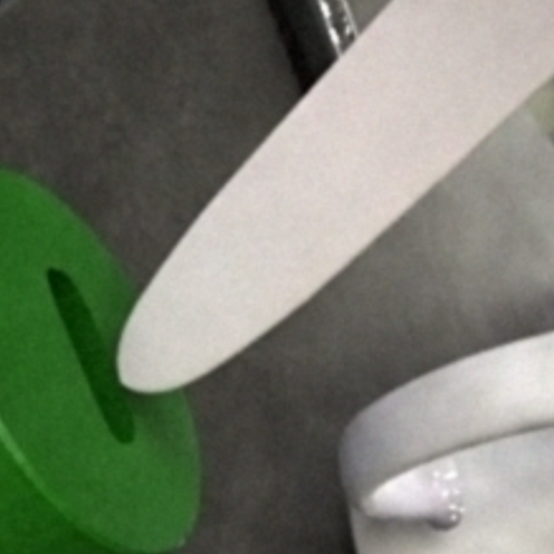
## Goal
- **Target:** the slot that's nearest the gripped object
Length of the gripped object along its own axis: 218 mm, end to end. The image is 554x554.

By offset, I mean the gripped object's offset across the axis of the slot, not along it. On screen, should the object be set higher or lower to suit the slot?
higher

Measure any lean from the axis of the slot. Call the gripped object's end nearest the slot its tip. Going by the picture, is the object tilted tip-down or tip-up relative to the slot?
tip-down

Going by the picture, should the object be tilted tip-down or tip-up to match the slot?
tip-up

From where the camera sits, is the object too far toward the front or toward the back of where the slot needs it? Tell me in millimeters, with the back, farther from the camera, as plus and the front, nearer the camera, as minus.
+1.9 mm

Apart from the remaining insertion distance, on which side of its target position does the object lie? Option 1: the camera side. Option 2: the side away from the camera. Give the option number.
2
